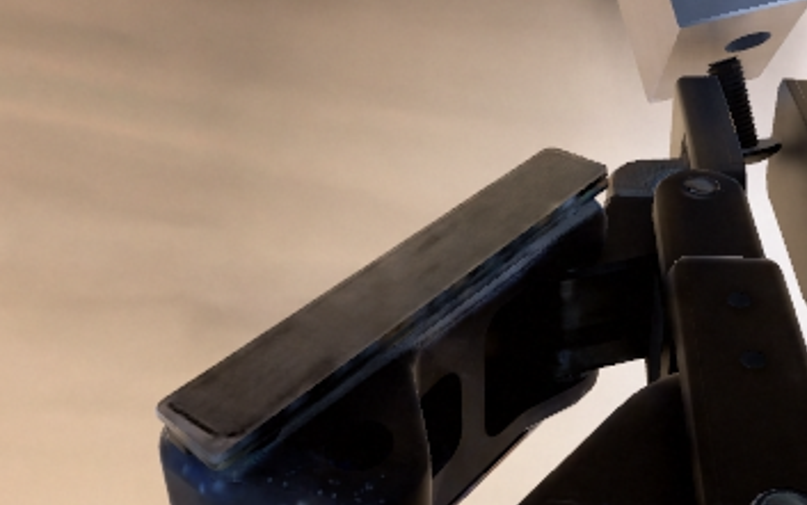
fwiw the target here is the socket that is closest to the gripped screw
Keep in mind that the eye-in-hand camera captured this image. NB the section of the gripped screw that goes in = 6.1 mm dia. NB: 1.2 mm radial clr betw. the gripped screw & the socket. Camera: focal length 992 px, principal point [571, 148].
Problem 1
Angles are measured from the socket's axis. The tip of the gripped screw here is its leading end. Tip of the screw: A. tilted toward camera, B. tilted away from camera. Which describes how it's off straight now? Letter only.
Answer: A
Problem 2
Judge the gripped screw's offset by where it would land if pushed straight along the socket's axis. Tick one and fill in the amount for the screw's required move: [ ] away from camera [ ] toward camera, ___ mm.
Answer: Away from camera, 5.4 mm
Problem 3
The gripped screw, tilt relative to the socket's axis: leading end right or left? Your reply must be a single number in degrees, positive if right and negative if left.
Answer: 5
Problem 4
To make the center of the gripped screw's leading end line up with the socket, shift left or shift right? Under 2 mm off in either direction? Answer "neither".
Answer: right
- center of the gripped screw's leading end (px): [722, 59]
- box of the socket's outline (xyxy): [724, 31, 771, 52]
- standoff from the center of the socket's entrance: 3.1 mm
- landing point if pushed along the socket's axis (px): [717, 42]
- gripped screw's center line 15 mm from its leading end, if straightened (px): [748, 142]
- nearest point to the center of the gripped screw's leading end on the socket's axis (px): [753, 58]
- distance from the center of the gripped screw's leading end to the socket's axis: 7.4 mm
